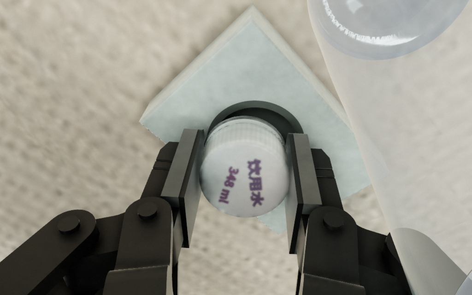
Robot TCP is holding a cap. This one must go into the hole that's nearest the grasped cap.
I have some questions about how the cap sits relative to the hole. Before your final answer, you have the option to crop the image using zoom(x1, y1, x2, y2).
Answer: zoom(190, 50, 370, 230)
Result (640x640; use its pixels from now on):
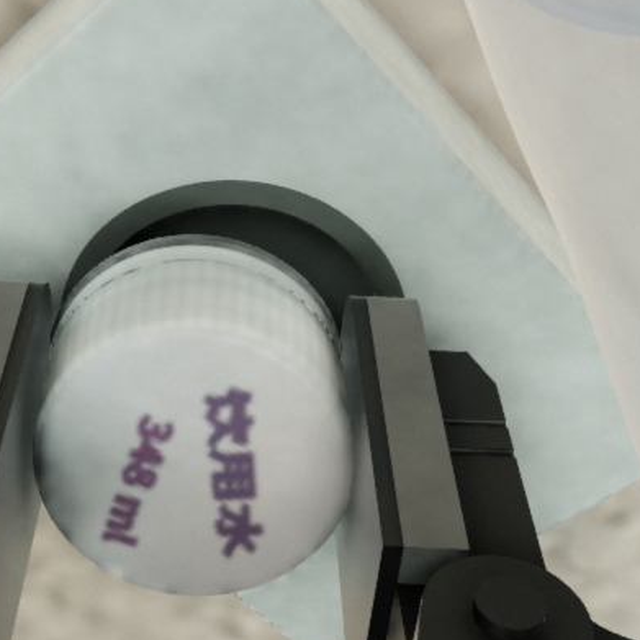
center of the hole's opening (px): (232, 334)
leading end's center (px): (194, 371)
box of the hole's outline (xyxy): [85, 205, 380, 445]
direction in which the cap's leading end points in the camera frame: [0.06, -0.45, 0.89]
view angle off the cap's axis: 28°
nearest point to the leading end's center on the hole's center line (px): (229, 386)
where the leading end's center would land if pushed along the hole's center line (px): (199, 320)

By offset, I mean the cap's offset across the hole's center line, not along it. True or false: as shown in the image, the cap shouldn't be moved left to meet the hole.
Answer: True

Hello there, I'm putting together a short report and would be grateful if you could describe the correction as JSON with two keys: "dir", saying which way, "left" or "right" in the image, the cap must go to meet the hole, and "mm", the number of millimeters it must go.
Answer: {"dir": "right", "mm": 4}

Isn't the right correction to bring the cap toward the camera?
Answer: No

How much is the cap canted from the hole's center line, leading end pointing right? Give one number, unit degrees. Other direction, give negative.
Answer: -1

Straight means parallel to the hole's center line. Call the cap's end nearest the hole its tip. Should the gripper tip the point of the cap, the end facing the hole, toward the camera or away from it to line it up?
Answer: Toward the camera
